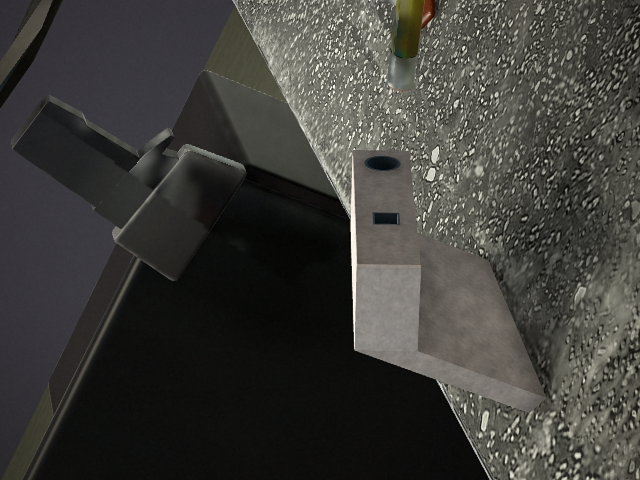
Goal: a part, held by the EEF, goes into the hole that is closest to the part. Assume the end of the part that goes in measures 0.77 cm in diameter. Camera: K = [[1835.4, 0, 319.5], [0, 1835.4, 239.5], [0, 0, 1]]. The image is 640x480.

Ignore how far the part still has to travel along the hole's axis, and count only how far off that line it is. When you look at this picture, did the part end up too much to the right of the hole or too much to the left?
right

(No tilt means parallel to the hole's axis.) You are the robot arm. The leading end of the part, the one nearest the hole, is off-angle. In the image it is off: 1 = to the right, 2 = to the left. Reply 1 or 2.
2

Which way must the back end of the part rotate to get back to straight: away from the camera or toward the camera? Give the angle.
Away from the camera, 10°

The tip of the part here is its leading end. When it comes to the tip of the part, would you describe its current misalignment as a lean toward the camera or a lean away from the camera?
Away

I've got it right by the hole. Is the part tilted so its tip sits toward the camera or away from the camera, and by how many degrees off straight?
Tip away from the camera, 10°

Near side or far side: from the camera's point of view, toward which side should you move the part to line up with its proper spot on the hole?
Near side
